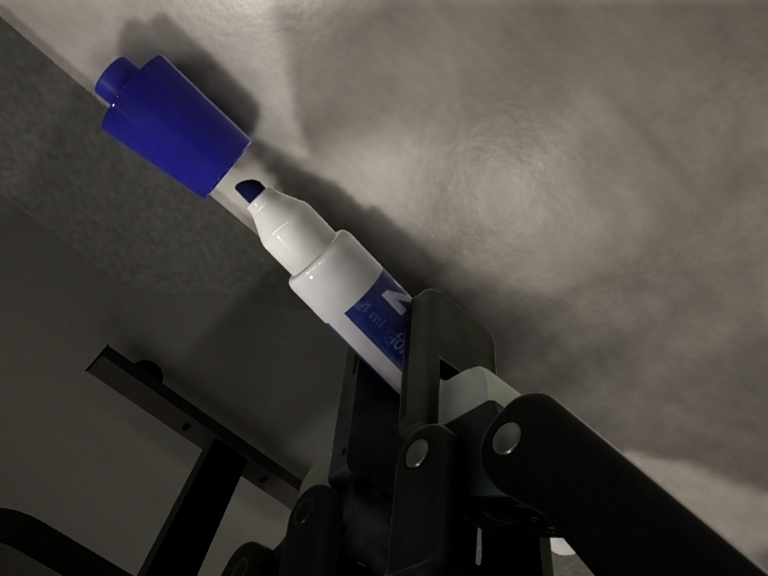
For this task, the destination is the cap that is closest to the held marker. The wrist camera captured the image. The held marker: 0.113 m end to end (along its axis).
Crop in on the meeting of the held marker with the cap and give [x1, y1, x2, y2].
[200, 100, 390, 290]
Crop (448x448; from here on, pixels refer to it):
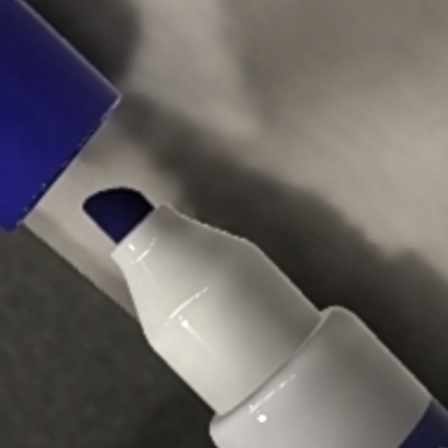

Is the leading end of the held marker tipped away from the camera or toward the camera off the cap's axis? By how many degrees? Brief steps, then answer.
If it were straight, the held marker would be seen about 90° from end-on
It's seen about 87° from end-on
Its rear end leans 90 - 87 = 3° toward the camera, so its leading end points away from the camera
Answer: 3° away

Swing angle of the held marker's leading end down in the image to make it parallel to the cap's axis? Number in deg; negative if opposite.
+7
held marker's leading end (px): (92, 193)
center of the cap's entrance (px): (66, 164)
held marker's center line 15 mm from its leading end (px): (213, 317)
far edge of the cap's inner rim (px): (68, 165)
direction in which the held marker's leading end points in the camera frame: [-0.68, -0.71, -0.21]
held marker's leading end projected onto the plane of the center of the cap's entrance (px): (62, 169)
